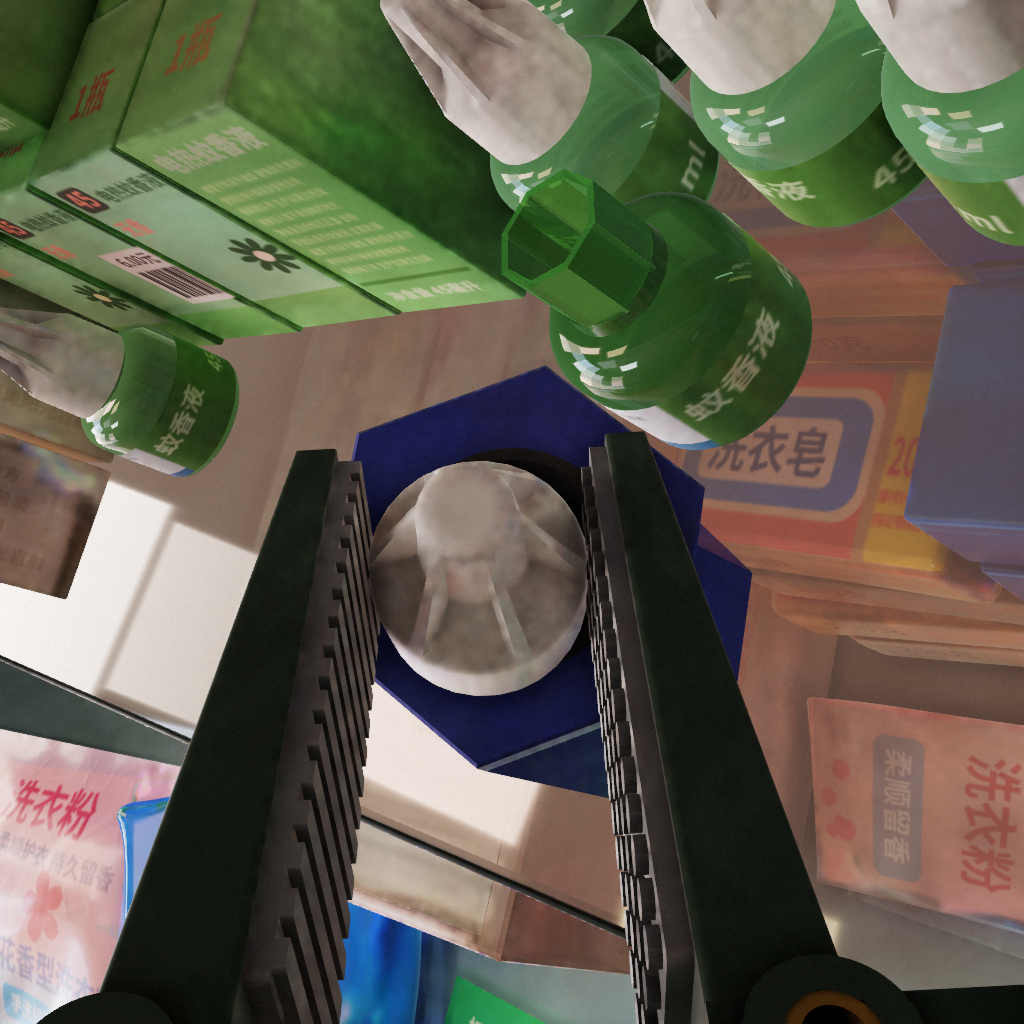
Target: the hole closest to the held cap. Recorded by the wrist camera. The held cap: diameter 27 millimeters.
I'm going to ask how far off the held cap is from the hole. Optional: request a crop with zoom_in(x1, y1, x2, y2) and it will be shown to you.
zoom_in(240, 360, 760, 880)
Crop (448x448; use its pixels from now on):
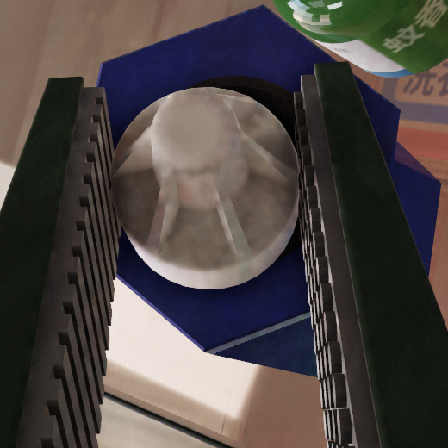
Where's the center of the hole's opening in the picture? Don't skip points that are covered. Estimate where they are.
[234, 170]
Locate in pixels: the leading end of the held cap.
[210, 200]
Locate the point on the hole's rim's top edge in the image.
[234, 85]
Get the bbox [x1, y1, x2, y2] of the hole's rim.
[146, 86, 322, 258]
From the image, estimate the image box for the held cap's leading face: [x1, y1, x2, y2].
[121, 116, 298, 289]
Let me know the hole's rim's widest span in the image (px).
176
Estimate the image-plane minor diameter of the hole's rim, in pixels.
171
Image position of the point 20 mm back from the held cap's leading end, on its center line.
[202, 168]
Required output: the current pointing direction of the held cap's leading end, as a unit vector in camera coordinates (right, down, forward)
[0.02, 0.28, 0.96]
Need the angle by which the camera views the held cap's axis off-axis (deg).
13
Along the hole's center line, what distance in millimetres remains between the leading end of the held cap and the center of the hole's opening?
Can't tell exactly when looking along the axis: roughly 0 to 11 mm. A side view would settle it.
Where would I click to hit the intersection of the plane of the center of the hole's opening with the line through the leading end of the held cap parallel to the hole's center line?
[211, 206]
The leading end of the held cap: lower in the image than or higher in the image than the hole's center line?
Lower
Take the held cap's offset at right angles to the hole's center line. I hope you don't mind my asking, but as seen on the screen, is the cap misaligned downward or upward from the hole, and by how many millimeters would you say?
Downward, 5.9 mm
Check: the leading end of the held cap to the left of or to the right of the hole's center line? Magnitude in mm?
3.7 mm left
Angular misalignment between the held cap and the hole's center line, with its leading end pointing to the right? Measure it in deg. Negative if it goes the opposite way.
0
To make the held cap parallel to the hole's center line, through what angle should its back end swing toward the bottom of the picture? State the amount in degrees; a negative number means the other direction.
3
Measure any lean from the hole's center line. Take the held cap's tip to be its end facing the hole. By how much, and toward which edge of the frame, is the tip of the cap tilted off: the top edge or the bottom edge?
3° toward the bottom edge
